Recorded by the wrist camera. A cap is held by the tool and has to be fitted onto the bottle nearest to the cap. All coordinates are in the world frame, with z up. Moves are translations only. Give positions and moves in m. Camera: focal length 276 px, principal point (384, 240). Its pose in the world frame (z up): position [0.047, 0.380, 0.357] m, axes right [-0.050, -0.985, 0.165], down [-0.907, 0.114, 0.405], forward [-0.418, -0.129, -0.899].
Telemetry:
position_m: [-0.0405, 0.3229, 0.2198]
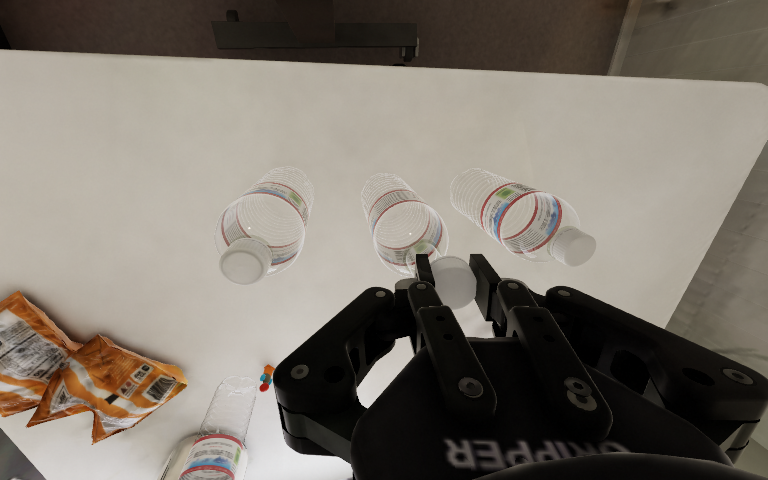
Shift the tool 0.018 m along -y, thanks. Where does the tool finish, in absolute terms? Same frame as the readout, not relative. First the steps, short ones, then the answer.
Now at [-0.0405, 0.3229, 0.2198]
Move by [0.0000, -0.0180, 0.0000]
x: -0.0405 + 0.0000 = -0.0405
y: 0.3229 - 0.0180 = 0.3049
z: 0.2198 + 0.0000 = 0.2198
Answer: [-0.0405, 0.3049, 0.2198]
